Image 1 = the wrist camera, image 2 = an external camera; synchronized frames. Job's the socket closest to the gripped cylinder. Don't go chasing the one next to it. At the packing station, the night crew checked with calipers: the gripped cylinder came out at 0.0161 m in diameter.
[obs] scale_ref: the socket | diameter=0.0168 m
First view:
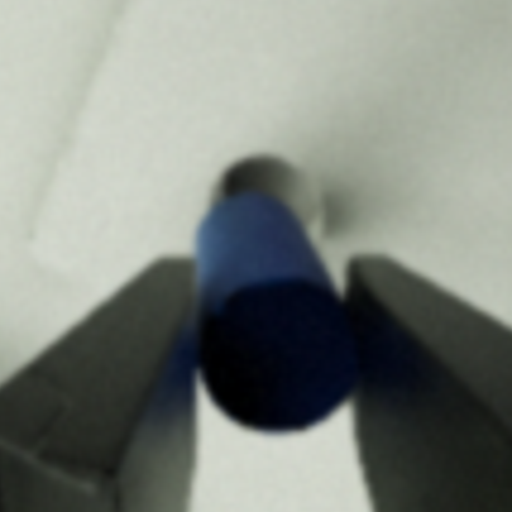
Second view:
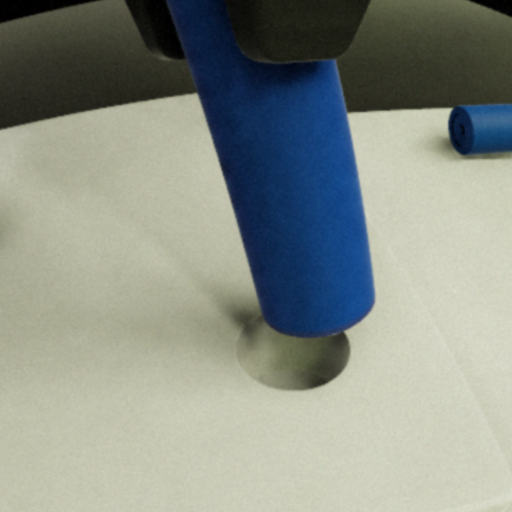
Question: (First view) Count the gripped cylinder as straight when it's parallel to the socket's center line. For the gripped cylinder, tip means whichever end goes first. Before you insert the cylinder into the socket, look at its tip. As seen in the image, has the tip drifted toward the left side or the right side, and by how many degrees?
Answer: The left side, 8 degrees
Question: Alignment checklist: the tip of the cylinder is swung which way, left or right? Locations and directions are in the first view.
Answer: left
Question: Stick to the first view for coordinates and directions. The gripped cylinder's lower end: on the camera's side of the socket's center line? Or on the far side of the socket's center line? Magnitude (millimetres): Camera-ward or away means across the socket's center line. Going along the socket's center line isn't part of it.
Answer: far side, 3.6 mm
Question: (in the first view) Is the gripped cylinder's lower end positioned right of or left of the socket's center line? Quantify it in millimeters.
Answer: left, 0.2 mm
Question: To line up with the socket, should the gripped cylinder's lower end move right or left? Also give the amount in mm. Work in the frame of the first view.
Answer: right, 0.2 mm
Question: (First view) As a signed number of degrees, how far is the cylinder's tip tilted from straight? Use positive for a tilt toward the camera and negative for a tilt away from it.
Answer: -9°
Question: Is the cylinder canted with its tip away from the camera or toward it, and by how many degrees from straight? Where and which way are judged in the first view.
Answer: Tip away from the camera, 9°
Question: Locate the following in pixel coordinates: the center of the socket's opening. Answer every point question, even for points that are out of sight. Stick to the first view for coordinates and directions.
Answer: (265, 211)
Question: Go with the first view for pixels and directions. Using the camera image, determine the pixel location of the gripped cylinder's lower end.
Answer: (250, 247)
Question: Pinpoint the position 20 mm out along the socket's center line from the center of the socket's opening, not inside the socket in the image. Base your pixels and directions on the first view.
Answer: (249, 253)
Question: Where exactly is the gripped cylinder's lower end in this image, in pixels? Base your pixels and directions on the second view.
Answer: (318, 303)
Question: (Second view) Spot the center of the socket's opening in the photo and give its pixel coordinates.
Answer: (292, 346)
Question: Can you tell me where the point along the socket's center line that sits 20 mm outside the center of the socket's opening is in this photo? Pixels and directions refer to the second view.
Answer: (293, 229)
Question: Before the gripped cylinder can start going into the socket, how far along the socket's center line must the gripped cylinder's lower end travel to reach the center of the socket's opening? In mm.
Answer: 7.5 mm
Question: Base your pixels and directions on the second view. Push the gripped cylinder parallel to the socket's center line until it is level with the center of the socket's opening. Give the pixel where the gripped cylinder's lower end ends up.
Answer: (316, 342)
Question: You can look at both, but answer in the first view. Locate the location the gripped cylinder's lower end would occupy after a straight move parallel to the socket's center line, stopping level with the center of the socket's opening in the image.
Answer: (255, 232)
